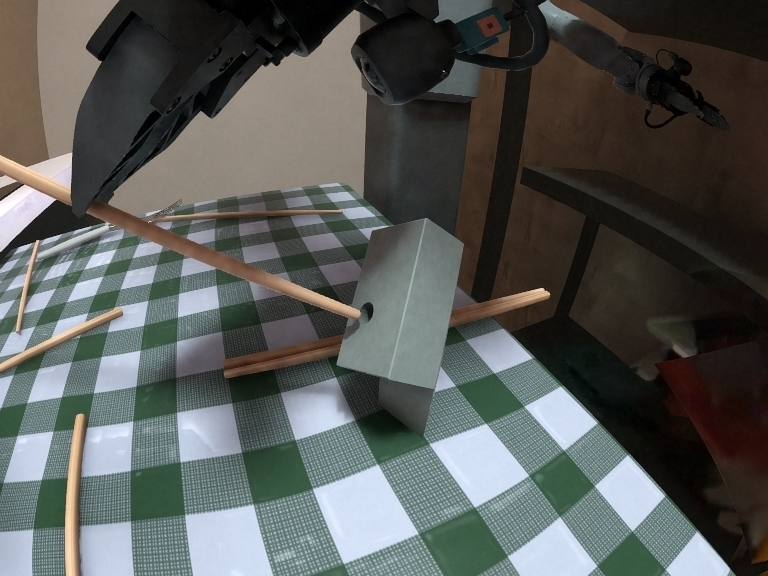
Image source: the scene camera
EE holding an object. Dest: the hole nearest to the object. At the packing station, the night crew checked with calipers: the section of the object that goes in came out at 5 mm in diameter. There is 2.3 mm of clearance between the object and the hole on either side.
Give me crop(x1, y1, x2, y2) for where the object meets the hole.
crop(290, 260, 390, 360)
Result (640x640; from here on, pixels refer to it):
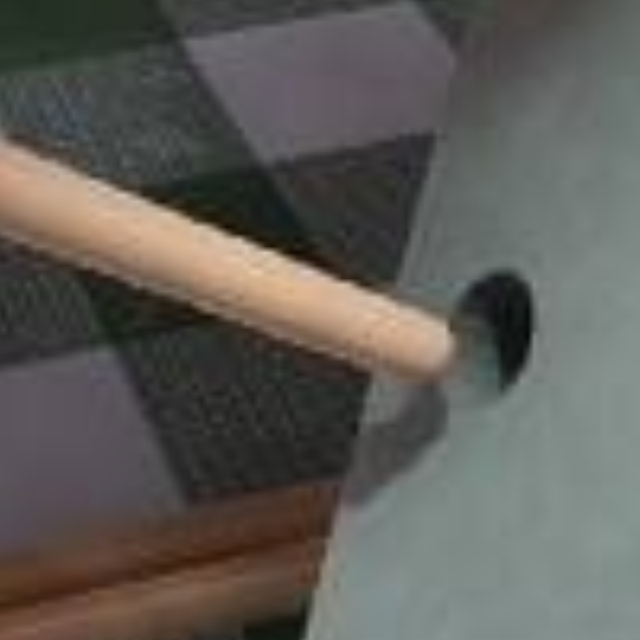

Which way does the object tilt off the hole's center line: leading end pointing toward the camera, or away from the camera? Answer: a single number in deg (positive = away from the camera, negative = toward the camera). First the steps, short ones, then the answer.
If it were straight, the object would be seen about 55° from end-on
It's seen about 70° from end-on
Its tail end leans 70 - 55 = 15° away from the camera, so its leading end points toward the camera
Answer: -15
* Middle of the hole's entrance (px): [485, 341]
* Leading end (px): [443, 358]
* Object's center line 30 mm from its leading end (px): [6, 190]
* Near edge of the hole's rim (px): [527, 356]
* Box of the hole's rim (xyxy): [438, 270, 534, 413]
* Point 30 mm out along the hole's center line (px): [90, 189]
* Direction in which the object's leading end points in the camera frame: [0.85, 0.36, 0.38]
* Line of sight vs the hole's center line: 54°
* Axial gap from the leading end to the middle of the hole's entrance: 2.5 mm
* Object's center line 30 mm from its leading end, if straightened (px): [40, 207]
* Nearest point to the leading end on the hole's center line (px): [456, 330]
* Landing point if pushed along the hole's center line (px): [472, 369]
